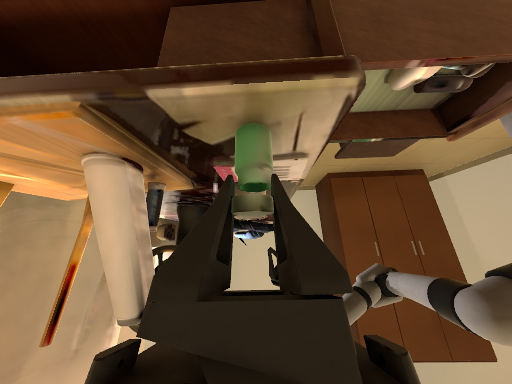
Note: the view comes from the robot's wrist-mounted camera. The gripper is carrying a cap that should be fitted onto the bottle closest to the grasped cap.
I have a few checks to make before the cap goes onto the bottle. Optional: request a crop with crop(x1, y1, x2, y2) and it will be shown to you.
crop(220, 140, 320, 240)
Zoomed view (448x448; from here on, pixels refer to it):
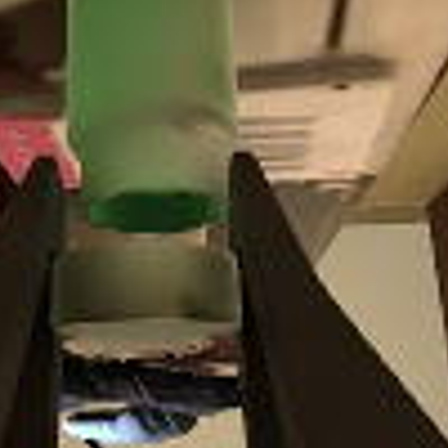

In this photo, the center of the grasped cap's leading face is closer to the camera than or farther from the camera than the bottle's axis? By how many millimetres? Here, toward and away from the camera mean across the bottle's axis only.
Can't tell exactly from this view: somewhere between 9 mm closer and 1 mm farther. I'd look again from closer, or from another side.

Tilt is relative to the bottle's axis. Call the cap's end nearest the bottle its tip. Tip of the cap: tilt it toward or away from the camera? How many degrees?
Away, 3.2°

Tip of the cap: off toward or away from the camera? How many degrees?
Toward, 3.2°

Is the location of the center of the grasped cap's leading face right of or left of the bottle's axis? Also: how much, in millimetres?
left, 2 mm

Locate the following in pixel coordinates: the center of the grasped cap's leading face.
(145, 262)

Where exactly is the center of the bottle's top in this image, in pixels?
(154, 214)

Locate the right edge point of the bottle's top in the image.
(230, 212)

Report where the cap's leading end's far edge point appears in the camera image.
(146, 278)

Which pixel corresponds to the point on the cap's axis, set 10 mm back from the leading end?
(146, 324)

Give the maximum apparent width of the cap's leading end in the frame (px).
184 px

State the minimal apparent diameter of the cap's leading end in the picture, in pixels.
38 px

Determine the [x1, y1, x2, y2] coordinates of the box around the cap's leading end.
[53, 240, 237, 278]

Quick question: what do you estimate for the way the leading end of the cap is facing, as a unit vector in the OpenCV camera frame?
[-0.01, -0.97, 0.24]

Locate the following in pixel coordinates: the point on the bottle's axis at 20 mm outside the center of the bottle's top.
(157, 334)

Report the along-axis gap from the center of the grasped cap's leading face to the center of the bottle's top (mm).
9 mm

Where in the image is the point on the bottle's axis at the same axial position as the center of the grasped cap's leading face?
(156, 264)

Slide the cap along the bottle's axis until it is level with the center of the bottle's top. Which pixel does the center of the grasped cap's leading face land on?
(144, 211)
